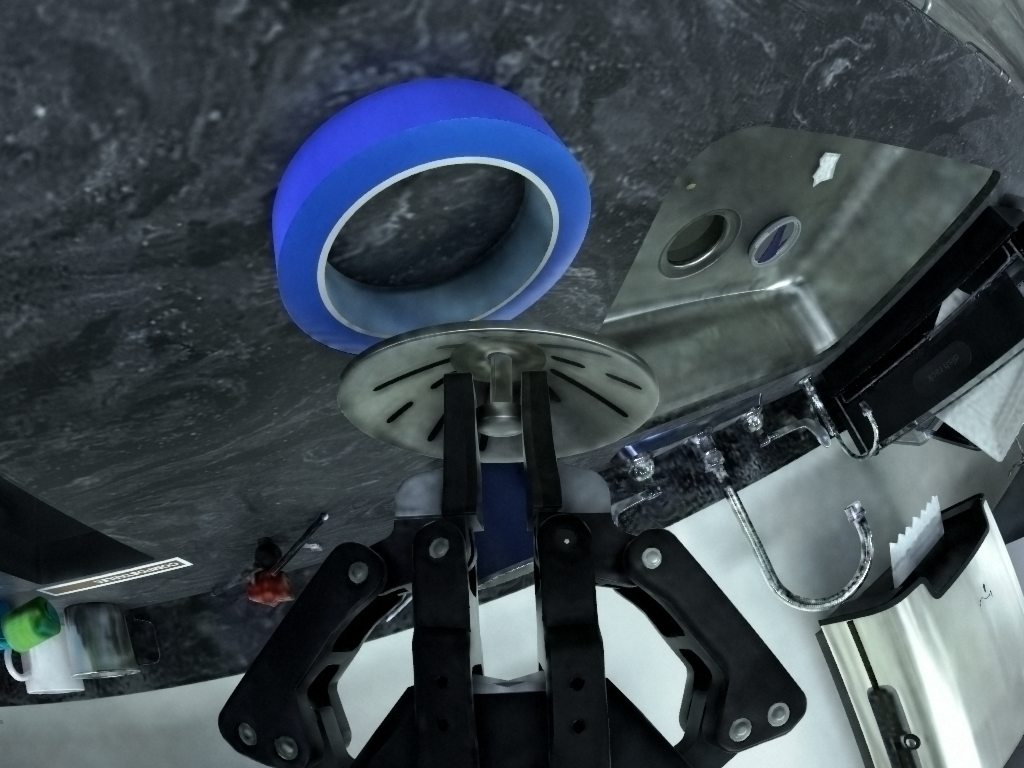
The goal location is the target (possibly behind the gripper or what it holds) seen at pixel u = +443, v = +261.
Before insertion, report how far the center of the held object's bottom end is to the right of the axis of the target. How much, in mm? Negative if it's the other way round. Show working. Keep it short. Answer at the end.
Leading end at [497, 355], target at [443, 261]
Gap along the axis ≈ 38.7 mm
Pushed straight in, it lands at [454, 258]
Its miss has a component of 10.9 px to the right
Scale that way ≈ 3.14 px/mm
Offset = 10.9 / 3.14 = 3.5 mm
So: +3.5
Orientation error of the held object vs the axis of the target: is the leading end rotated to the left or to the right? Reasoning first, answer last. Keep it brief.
Leading end at [497, 355]
20 mm back along its center line: [497, 422]
If it were straight, that would be at [524, 417]
The difference has a component of 26.7 px to the left
At about 3.79 px/mm, that's 26.7 / 3.79 = 7.0 mm
Its rear end leans asin(7.0 / 20) = 20° that way, so its leading end points to the right
So: Right
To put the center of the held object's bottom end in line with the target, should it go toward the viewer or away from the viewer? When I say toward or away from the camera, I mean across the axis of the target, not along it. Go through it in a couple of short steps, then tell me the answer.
Leading end at [497, 355], target at [443, 261]
Gap along the axis ≈ 38.7 mm
Pushed straight in, it lands at [454, 258]
Its miss has a component of 1.6 px away from the viewer
Scale that way ≈ 1.99 px/mm
Offset = 1.6 / 1.99 = 0.8 mm
So: Toward
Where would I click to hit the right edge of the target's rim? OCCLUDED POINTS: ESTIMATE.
[553, 216]
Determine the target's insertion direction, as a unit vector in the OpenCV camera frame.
[-0.37, -0.83, 0.41]
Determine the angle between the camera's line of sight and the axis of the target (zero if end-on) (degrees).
50°
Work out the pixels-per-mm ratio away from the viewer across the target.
2.0
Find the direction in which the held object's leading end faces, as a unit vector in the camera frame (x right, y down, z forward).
[-0.02, -0.90, 0.44]
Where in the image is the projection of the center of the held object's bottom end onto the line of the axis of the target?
[485, 359]
